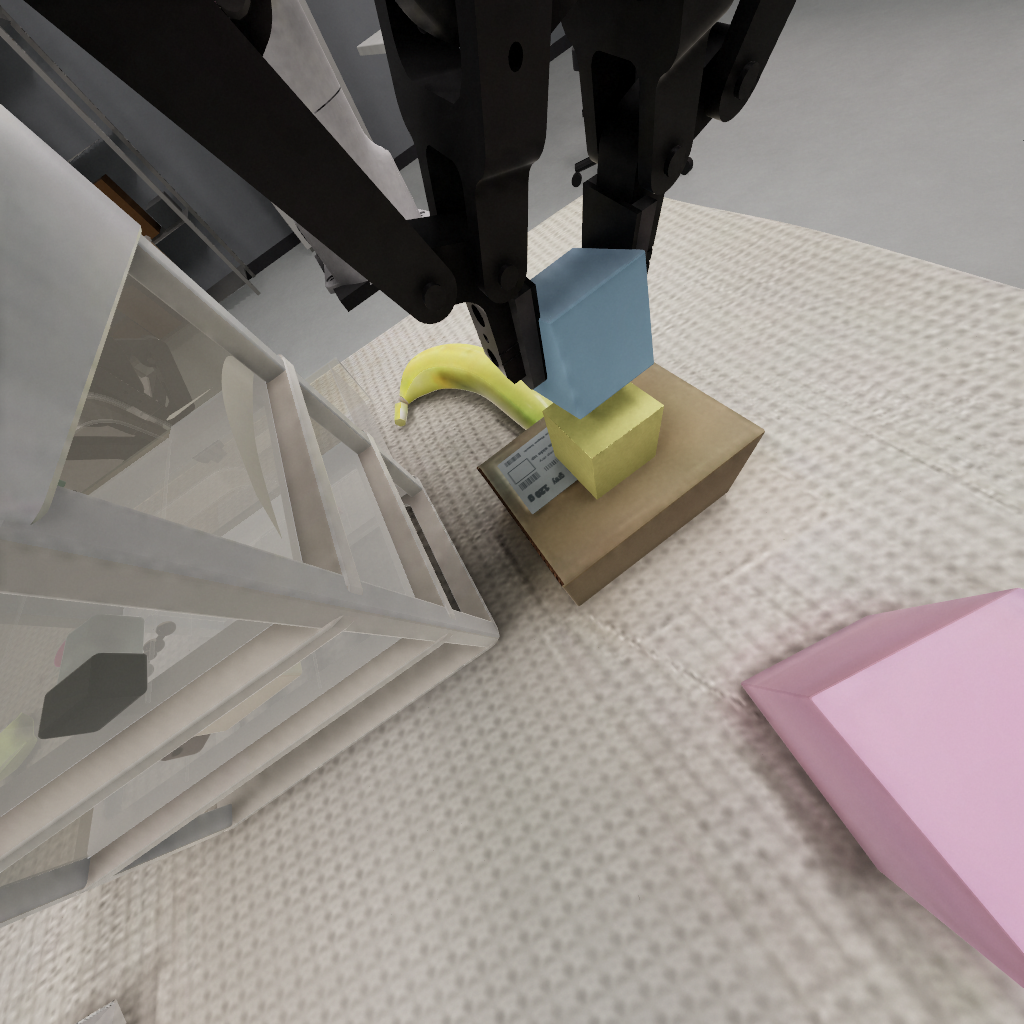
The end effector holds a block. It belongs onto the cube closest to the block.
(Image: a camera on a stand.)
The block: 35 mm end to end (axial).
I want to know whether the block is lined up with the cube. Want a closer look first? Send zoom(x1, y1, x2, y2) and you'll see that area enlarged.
zoom(450, 180, 740, 470)
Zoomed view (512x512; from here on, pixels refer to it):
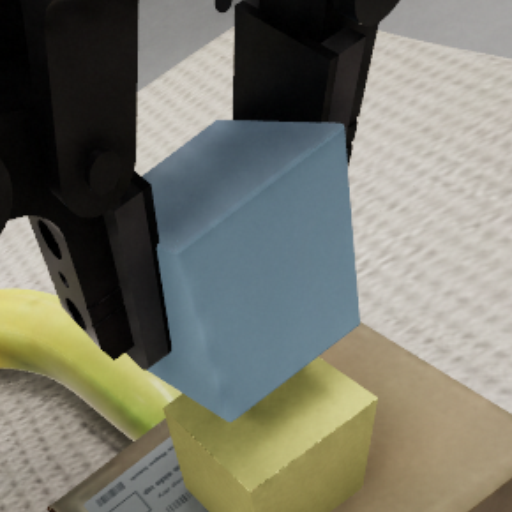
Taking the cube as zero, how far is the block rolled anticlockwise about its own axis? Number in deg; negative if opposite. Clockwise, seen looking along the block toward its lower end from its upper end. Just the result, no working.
1
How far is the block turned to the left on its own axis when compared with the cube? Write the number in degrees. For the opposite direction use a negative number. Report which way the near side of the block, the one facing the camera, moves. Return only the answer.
-1
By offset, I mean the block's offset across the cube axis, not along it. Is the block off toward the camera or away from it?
away
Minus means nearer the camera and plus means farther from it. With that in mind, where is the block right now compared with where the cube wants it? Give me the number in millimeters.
+4.6 mm
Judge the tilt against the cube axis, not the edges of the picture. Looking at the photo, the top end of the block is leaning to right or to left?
left
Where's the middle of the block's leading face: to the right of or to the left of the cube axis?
left
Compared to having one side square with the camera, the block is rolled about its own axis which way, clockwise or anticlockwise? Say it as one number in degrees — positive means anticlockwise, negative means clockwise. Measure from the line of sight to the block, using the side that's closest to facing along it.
30
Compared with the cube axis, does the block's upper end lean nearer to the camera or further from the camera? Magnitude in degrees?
10 degrees further
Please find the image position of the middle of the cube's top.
(262, 402)
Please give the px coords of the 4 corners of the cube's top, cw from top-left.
(160, 407), (273, 324), (379, 397), (250, 493)
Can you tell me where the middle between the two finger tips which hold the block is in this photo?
(202, 262)
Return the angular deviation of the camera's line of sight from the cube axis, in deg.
42
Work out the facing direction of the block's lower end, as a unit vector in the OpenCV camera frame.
[0.40, 0.54, 0.74]
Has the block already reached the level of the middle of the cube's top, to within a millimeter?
no
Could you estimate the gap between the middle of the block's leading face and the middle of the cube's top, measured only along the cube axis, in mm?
12.5
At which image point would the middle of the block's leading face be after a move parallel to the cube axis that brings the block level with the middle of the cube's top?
(248, 390)
